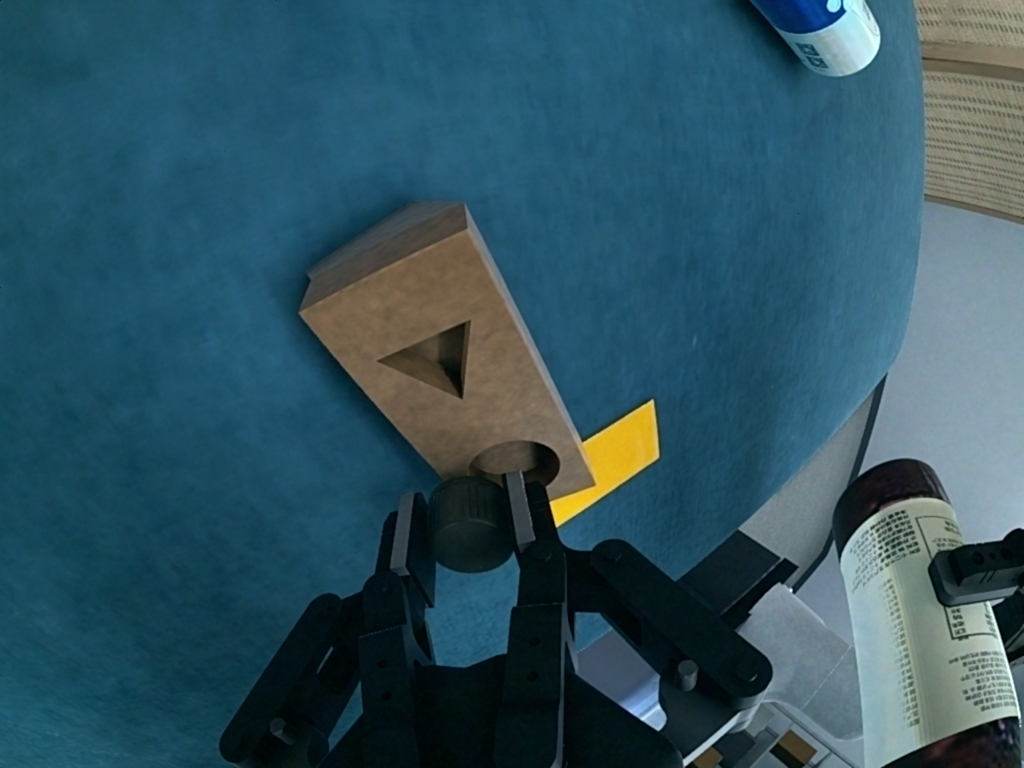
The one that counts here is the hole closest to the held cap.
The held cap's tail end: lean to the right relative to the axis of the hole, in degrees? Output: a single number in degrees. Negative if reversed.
-1.4
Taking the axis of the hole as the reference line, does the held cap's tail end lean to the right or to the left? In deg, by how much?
1.4° left
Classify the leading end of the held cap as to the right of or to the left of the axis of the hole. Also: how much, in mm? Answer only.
17.9 mm left
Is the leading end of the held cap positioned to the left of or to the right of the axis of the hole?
left
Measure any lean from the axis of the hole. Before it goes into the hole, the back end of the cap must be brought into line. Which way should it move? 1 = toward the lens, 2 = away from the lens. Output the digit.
2
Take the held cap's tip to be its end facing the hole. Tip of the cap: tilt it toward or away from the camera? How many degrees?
Toward, 11.1°
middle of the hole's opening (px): (514, 471)
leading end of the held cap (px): (469, 506)
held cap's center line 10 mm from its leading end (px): (470, 527)
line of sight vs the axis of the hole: 54.1°
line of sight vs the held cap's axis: 46.7°
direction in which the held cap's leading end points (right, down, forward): [-0.10, -0.53, 0.84]
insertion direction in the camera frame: [-0.13, -0.68, 0.72]
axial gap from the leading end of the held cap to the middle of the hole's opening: 12.2 mm
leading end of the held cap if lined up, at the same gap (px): (519, 498)
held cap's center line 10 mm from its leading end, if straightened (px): (471, 530)
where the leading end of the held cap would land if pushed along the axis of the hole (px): (466, 479)
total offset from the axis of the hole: 17.9 mm
